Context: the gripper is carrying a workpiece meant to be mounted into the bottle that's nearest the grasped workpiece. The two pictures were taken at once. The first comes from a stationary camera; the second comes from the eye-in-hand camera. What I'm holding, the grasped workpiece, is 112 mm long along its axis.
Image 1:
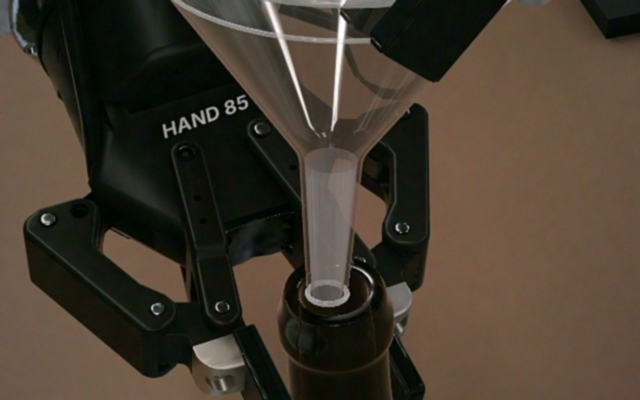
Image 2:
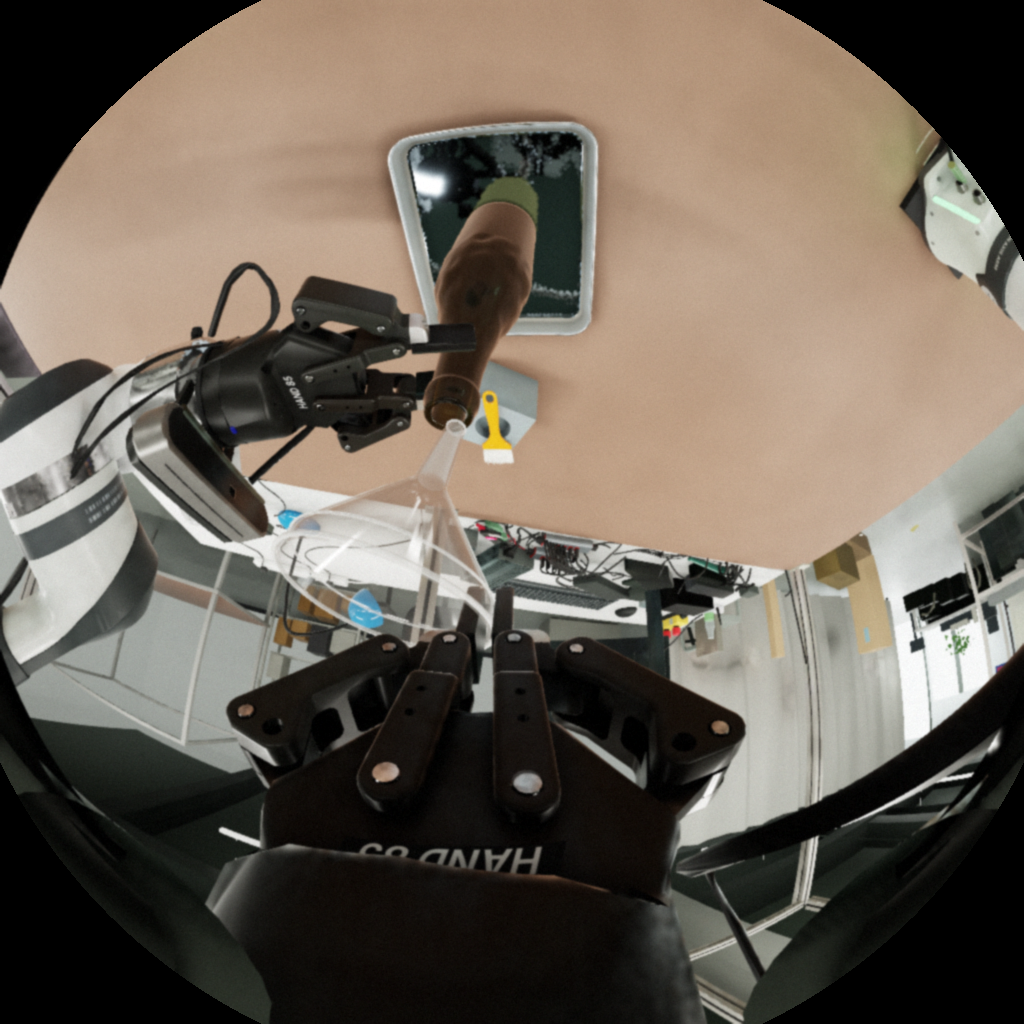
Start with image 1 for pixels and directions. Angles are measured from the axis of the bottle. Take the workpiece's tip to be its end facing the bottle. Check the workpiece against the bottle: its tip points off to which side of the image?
Left

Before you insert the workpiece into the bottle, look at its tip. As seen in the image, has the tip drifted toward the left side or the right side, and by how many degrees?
The left side, 4 degrees
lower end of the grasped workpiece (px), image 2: (456, 426)
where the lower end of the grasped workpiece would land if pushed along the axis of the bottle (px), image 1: (327, 306)
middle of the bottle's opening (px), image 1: (333, 289)
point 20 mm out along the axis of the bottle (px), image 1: (331, 236)
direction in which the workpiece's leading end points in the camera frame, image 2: [0.21, -0.77, 0.60]

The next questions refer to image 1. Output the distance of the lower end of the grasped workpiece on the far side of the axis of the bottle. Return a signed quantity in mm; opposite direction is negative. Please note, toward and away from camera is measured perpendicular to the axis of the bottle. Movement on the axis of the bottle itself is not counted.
-6.5

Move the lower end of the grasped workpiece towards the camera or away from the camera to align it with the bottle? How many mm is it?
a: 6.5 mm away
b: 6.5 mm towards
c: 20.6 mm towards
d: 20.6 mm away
a
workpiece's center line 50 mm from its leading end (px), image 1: (331, 135)

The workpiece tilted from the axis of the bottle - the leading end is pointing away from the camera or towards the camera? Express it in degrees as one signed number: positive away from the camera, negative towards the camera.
-10

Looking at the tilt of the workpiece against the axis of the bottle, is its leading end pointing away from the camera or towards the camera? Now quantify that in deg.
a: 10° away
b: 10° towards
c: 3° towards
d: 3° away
b
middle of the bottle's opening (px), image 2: (448, 416)
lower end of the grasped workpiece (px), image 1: (327, 295)
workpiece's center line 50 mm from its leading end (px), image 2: (425, 492)

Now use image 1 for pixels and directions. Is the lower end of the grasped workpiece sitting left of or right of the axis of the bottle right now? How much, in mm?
left, 1.9 mm

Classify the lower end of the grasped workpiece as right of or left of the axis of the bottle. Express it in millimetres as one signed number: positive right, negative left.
-1.9
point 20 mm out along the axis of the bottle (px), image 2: (441, 443)
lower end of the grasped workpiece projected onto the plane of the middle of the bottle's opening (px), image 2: (457, 421)
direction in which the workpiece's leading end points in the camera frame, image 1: [-0.02, 0.86, 0.51]

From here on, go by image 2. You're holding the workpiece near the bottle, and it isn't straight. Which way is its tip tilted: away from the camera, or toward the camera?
away

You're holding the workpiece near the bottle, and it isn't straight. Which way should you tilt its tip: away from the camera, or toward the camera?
toward
